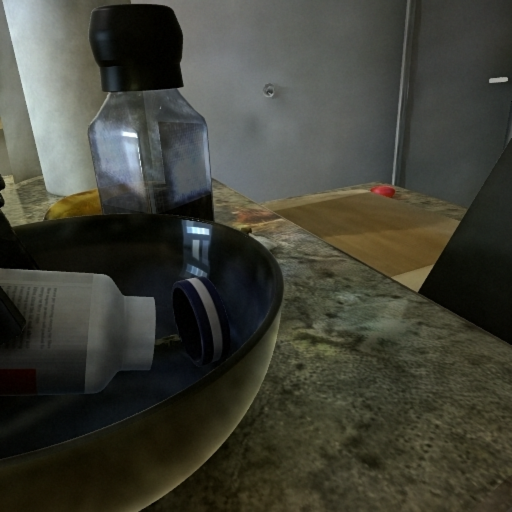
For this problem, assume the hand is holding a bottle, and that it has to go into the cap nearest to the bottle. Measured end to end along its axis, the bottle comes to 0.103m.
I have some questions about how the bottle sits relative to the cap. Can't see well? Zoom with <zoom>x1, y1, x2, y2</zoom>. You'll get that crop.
<zoom>0, 190, 280, 470</zoom>
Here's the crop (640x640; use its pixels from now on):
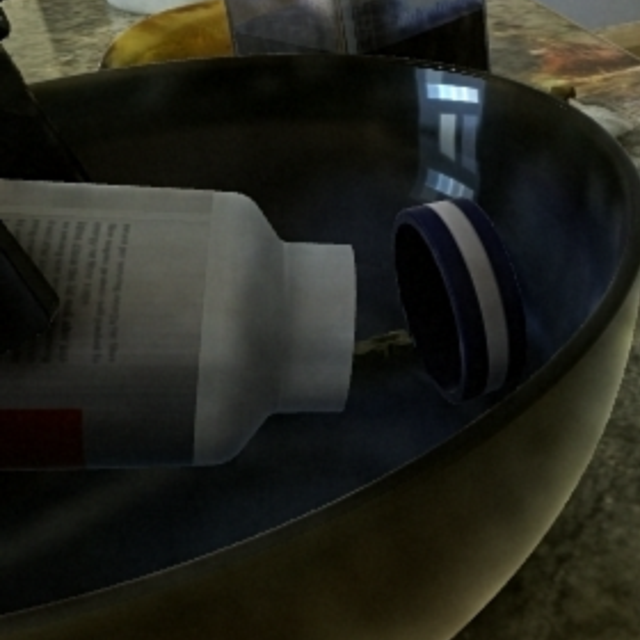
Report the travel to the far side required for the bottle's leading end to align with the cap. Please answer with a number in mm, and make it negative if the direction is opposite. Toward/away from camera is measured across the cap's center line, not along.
-1.5
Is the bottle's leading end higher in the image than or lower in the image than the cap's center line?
higher
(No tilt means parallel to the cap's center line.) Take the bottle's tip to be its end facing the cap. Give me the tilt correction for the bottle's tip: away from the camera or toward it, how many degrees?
Away from the camera, 4°
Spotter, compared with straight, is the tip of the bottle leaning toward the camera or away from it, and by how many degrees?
Toward the camera, 4°
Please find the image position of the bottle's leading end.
(344, 327)
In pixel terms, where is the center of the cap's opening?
(426, 307)
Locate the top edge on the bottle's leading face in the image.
(348, 245)
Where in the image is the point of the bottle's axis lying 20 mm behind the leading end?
(235, 325)
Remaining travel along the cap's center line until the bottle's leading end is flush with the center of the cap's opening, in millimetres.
15.9 mm
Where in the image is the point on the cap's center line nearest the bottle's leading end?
(347, 332)
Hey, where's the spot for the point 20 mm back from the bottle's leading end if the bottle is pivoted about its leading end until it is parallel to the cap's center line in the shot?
(239, 359)
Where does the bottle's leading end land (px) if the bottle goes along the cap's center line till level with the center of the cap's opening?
(422, 303)
